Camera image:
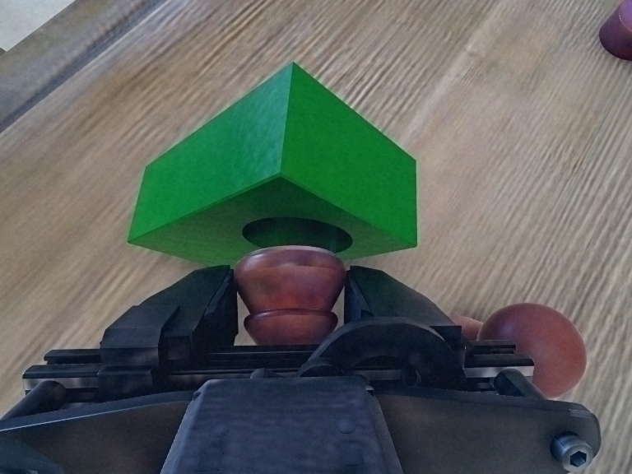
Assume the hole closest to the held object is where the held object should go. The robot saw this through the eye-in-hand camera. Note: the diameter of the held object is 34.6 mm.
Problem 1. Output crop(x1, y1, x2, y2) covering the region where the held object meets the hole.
crop(170, 130, 410, 370)
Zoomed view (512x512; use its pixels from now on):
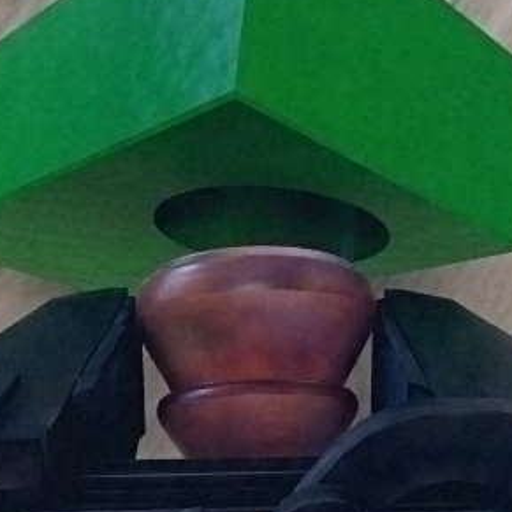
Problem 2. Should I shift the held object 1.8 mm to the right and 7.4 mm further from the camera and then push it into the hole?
Not yet. Tilt the held object's rear end 6.6° to the left, pivoting on its leading end. Then make that move, and push it straight in.
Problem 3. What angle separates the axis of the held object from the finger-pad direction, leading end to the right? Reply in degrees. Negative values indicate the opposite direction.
-1.0
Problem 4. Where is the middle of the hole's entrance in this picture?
(271, 232)
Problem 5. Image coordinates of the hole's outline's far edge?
(267, 266)
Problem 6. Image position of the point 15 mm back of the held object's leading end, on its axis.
(257, 379)
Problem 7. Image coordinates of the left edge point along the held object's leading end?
(152, 278)
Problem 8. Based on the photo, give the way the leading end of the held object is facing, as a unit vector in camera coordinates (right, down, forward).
[-0.04, -0.94, 0.33]
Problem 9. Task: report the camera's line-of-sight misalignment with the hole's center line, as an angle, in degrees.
70.5
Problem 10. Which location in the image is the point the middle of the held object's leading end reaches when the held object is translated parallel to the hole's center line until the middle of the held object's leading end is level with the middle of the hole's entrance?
(262, 214)
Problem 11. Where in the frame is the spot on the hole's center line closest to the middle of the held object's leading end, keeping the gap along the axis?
(266, 291)
